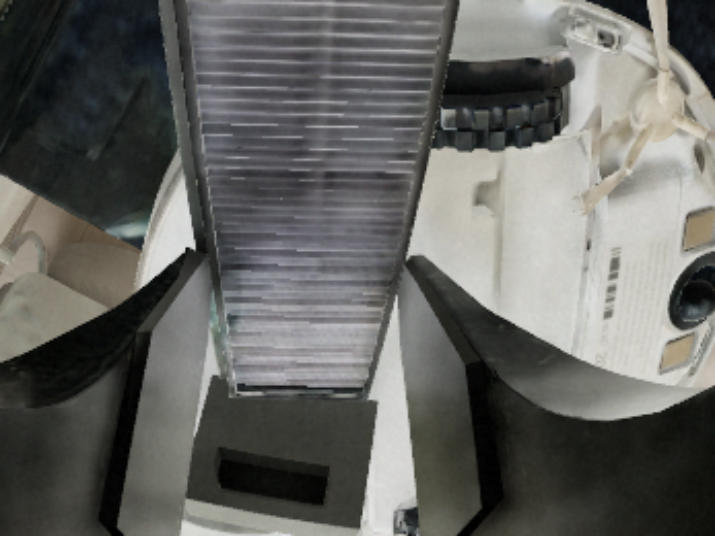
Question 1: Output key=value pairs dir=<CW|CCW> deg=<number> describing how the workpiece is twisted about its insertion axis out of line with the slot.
dir=CCW deg=9
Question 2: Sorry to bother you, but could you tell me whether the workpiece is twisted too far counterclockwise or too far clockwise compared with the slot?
Counterclockwise
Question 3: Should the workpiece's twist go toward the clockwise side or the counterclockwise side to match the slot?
clockwise
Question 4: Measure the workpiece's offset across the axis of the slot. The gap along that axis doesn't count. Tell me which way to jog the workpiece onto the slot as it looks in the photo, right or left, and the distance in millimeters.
Left, 9.8 millimeters
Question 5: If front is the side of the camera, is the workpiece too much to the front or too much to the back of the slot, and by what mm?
Too much to the back, 2.3 mm.
